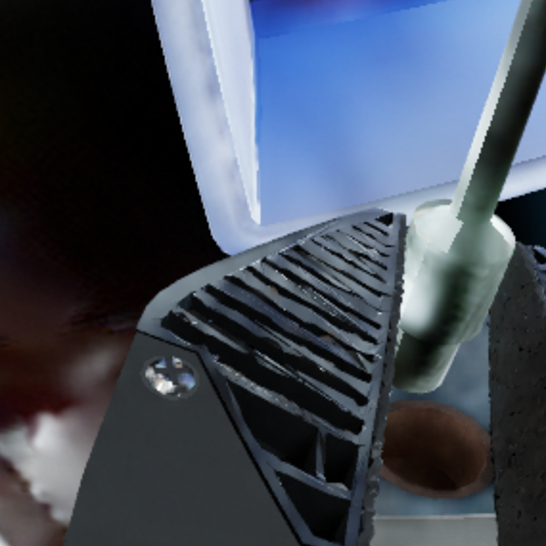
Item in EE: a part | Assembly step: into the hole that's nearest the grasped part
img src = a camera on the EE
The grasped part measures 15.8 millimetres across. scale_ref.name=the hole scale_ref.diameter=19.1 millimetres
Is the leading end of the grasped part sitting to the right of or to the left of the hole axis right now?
Left
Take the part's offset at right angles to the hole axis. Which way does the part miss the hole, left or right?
left
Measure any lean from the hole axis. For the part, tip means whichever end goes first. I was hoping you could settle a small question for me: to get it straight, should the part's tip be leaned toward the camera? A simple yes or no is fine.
Yes
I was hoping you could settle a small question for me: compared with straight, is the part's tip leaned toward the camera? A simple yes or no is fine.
No
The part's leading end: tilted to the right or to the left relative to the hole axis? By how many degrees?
1° left
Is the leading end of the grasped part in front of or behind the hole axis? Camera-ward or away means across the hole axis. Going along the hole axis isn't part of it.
Behind
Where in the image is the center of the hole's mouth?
[430, 446]
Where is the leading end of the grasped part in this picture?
[410, 369]
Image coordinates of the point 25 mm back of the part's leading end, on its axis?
[454, 255]
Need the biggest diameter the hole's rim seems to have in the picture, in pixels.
118
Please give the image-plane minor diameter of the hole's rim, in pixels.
78
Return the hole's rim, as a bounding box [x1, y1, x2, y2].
[373, 407, 486, 489]
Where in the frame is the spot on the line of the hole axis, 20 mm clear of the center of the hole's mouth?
[466, 361]
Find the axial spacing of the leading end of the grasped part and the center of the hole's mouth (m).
0.0080
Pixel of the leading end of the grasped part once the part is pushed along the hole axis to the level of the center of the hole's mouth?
[398, 402]
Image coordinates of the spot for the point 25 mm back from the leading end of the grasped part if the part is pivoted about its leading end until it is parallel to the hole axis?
[452, 252]
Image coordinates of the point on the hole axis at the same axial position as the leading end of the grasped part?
[444, 414]
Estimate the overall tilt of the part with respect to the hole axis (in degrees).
2
